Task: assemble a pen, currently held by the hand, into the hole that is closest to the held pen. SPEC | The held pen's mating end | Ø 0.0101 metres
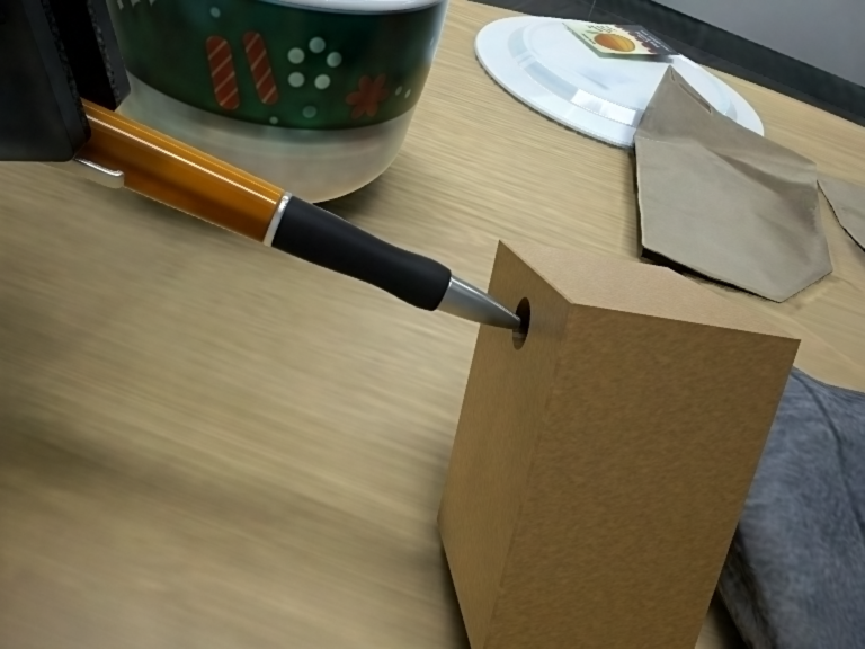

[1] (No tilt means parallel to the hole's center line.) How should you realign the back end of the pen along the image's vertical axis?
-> Tilt it down
